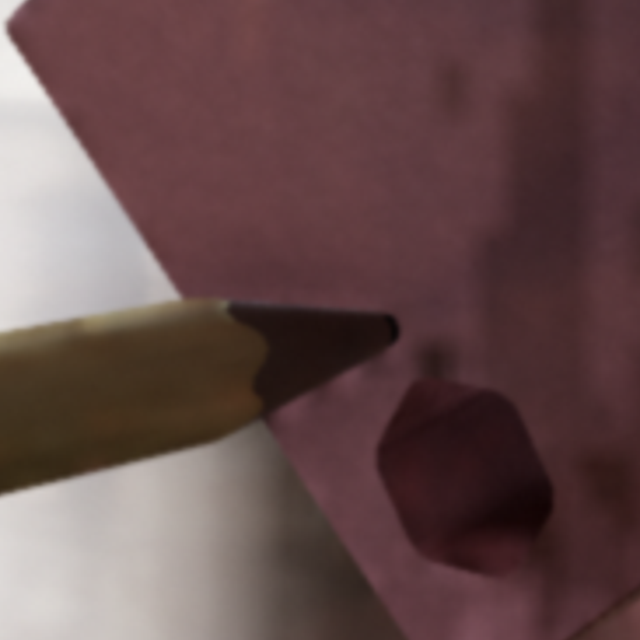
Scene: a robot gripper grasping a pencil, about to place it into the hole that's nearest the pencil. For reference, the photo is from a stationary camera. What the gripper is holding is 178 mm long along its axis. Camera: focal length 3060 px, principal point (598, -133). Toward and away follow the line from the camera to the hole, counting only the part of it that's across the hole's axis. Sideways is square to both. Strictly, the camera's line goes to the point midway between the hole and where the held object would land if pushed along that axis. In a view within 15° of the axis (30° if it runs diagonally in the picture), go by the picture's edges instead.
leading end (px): (390, 328)
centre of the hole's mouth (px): (463, 477)
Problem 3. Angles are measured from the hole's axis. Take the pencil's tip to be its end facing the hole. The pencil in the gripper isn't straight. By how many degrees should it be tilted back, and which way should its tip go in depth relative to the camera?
4.4°, tip toward the camera
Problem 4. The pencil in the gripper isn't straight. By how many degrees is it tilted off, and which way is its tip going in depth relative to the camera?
4.4°, tip away from the camera
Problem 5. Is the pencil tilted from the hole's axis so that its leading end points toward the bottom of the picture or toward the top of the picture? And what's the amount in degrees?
down, 7.7°
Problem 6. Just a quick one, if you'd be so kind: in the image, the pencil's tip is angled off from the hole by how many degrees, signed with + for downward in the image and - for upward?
+7.7°
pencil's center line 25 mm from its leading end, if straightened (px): (93, 471)
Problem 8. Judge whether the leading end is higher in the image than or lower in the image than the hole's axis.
higher
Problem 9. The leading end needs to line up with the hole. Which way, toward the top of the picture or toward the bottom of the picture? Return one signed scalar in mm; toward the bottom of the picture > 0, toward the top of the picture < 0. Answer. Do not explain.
9
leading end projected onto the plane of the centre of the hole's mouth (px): (407, 320)
